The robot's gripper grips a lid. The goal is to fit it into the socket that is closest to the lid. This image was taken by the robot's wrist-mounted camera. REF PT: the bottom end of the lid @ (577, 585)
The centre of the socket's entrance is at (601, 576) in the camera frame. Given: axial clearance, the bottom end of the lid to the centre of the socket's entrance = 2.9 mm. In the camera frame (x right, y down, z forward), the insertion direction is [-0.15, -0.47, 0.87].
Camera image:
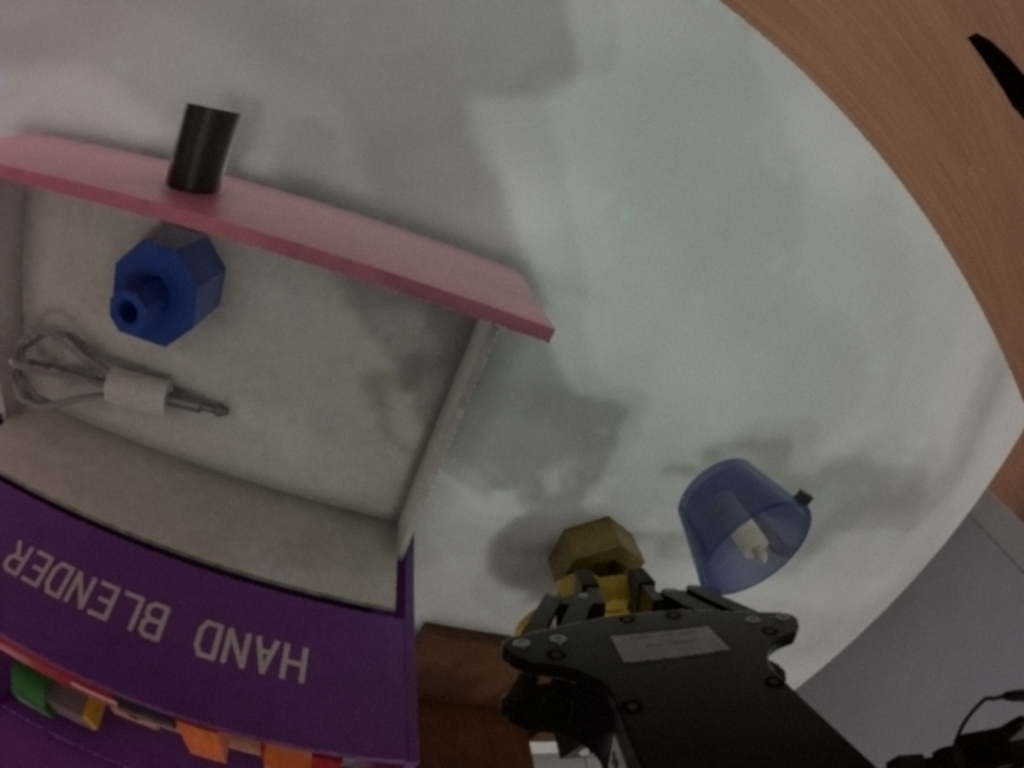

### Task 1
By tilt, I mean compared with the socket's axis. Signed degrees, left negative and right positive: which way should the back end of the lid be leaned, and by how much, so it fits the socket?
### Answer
+4°

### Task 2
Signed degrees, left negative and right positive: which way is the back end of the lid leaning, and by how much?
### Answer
-4°

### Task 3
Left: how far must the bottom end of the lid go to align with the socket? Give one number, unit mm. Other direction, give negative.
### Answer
-13.4

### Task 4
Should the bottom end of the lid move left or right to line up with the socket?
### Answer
Right
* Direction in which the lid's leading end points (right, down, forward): [-0.10, -0.54, 0.84]
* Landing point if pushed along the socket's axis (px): (575, 581)
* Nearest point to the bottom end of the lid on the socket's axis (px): (603, 580)
